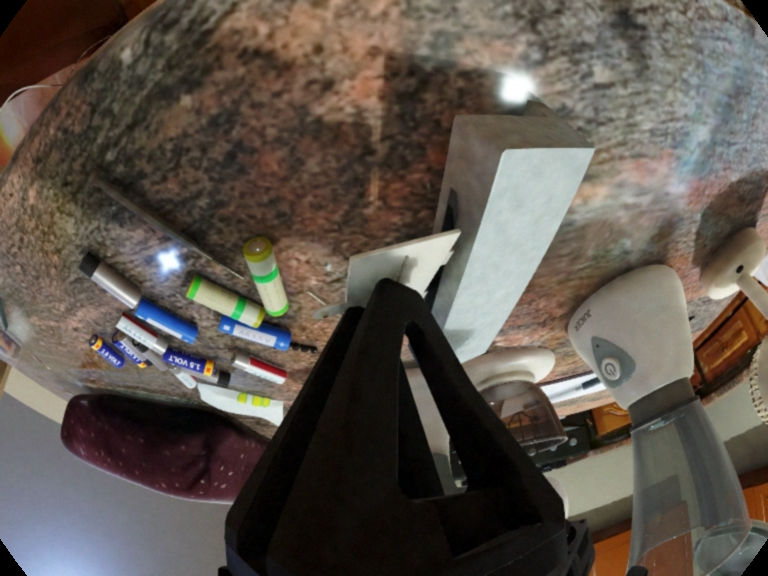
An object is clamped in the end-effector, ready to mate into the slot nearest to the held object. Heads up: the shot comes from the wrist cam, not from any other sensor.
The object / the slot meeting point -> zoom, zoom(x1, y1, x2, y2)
zoom(270, 100, 530, 360)
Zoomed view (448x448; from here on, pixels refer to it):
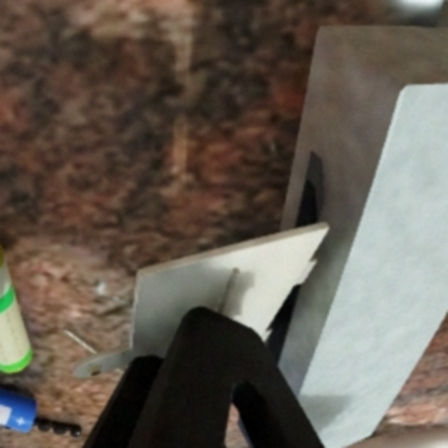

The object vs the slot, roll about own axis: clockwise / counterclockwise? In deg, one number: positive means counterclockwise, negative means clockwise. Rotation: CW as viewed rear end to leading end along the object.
-14.2

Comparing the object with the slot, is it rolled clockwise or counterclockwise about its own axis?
Clockwise

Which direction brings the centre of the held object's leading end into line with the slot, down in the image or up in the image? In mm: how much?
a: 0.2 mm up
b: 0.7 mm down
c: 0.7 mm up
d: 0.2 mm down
c

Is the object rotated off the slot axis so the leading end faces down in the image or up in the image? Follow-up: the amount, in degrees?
Up, 0.3 degrees

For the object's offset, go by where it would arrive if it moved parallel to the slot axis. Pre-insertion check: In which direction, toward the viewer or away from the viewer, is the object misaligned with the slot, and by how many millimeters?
Toward the viewer, 2.6 mm

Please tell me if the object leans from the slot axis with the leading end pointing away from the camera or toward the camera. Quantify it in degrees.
Away, 1.2 degrees

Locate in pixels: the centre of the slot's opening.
[286, 303]

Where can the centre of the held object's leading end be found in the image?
[286, 306]

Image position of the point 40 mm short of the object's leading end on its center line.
[93, 366]

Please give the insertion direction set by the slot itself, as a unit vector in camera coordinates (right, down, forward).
[0.92, -0.27, 0.28]

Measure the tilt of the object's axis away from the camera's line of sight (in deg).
63.2 degrees

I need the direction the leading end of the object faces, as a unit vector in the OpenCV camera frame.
[0.91, -0.28, 0.30]

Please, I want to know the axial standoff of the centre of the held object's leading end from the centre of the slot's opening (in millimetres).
1.5 mm

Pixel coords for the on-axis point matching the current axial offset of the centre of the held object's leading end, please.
[279, 305]

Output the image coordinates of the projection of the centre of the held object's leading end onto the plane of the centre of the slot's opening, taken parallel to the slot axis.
[292, 304]
